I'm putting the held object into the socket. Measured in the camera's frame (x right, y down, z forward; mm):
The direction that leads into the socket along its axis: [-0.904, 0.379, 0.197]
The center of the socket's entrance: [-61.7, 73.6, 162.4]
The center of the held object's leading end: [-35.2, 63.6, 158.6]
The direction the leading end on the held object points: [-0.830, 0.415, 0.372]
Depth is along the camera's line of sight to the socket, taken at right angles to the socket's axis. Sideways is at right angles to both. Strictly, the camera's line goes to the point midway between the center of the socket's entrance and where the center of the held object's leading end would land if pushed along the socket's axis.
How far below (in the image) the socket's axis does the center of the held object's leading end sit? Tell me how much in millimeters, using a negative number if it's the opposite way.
0.5
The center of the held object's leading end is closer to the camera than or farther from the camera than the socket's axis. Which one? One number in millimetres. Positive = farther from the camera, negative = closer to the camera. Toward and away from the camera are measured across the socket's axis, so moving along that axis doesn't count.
2.1
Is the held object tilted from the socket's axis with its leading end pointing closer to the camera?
no
